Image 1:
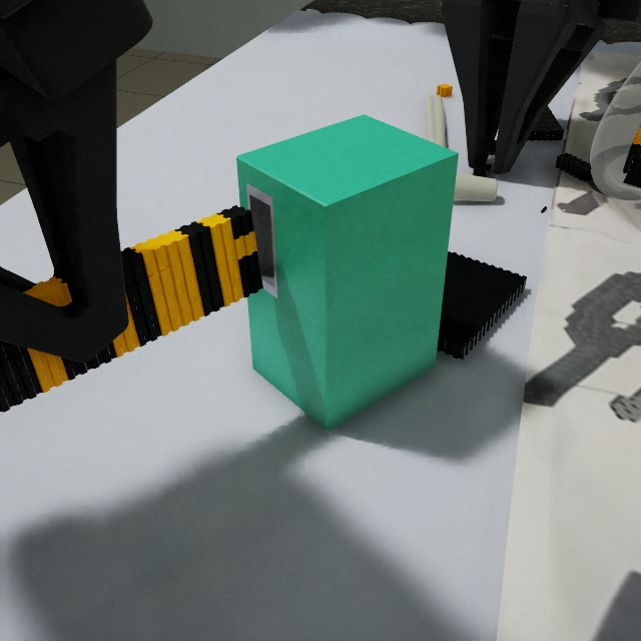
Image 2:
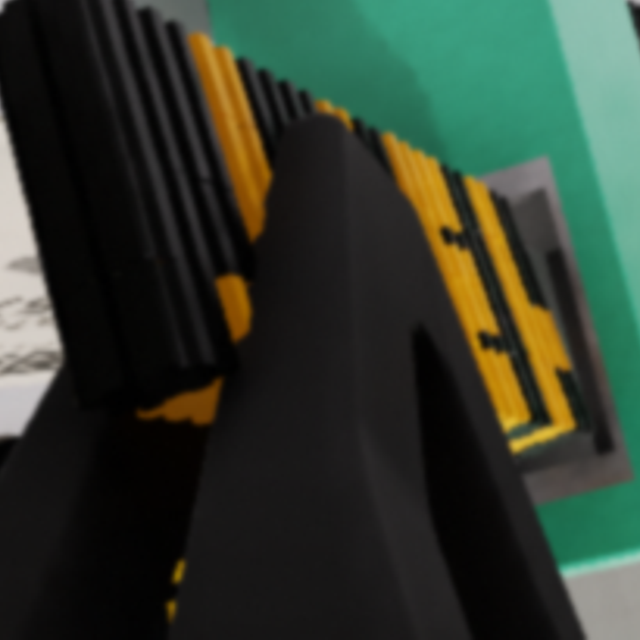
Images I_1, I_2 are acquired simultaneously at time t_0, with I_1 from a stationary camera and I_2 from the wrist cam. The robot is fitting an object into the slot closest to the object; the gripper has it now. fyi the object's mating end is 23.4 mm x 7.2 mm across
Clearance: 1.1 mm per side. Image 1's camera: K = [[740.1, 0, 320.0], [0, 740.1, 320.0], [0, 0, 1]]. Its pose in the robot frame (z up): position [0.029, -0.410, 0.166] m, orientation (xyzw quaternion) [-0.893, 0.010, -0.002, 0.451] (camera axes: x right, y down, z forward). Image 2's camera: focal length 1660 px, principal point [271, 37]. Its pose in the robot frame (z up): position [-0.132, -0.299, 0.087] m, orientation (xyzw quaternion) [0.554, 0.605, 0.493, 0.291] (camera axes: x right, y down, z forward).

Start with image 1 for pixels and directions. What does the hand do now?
Twist the object 7° clockwise, as seen from its tail end. Then guide it straight in.
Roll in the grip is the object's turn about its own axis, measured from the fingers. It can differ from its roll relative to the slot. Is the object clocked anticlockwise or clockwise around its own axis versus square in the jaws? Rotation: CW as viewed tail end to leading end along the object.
Anticlockwise
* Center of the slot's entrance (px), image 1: [262, 242]
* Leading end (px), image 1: [251, 247]
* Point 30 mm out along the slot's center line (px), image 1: [166, 281]
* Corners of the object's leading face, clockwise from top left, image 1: [237, 204], [252, 210], [264, 288], [250, 280]
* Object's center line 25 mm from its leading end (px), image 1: [171, 281]
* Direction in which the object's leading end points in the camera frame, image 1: [0.76, -0.40, 0.51]
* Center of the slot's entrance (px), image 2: [533, 328]
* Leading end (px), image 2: [519, 325]
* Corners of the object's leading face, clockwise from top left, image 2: [446, 225], [509, 197], [598, 432], [530, 458]
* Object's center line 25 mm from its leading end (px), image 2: [424, 293]
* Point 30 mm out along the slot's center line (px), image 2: [422, 296]
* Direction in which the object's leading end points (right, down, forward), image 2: [0.44, 0.25, 0.86]
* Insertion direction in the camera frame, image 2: [0.43, 0.24, 0.87]
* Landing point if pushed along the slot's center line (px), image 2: [531, 328]
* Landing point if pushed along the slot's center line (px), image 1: [262, 242]
